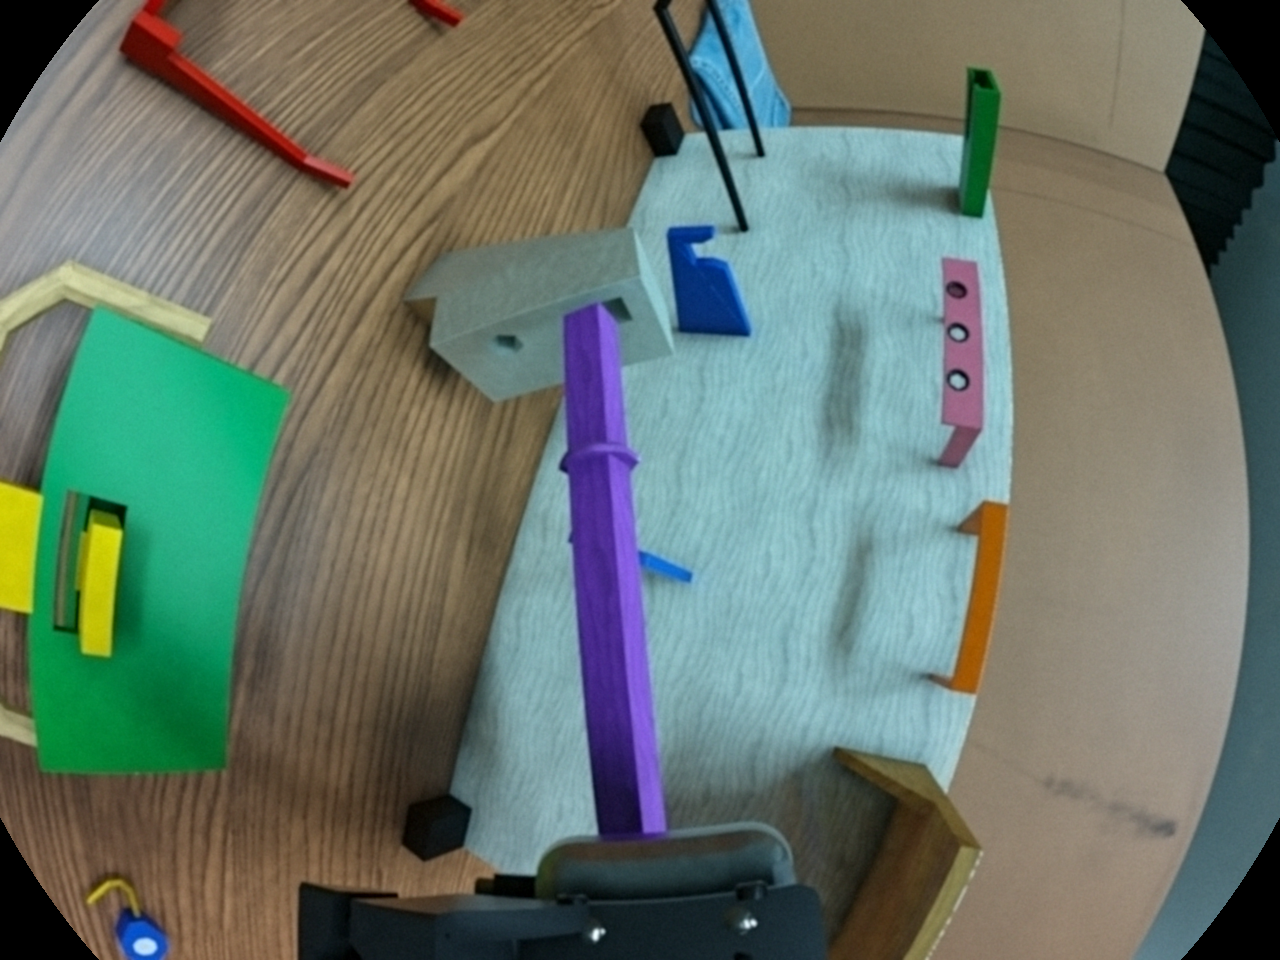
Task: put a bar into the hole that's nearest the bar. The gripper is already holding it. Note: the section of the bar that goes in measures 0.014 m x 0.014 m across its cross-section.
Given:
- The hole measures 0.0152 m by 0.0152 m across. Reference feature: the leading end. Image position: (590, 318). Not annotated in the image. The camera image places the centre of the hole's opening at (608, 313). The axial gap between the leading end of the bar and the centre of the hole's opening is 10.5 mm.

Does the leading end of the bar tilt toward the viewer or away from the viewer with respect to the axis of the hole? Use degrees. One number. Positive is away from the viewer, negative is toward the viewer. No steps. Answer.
-1.3

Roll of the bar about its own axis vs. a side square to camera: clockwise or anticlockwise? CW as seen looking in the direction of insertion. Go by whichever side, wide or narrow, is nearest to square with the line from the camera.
Anticlockwise

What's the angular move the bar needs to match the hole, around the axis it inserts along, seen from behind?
8.2 degrees clockwise

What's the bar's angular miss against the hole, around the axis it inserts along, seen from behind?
8.2 degrees counterclockwise

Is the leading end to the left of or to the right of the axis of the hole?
Left

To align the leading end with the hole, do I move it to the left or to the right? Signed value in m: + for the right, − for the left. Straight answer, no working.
0.007

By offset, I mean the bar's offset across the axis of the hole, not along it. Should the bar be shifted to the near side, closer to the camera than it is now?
No

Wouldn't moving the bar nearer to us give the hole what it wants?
No
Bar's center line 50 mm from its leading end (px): (598, 448)
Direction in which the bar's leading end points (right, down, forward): [-0.09, -0.94, 0.34]
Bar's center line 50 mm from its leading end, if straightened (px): (598, 446)
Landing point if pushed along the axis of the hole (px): (588, 296)
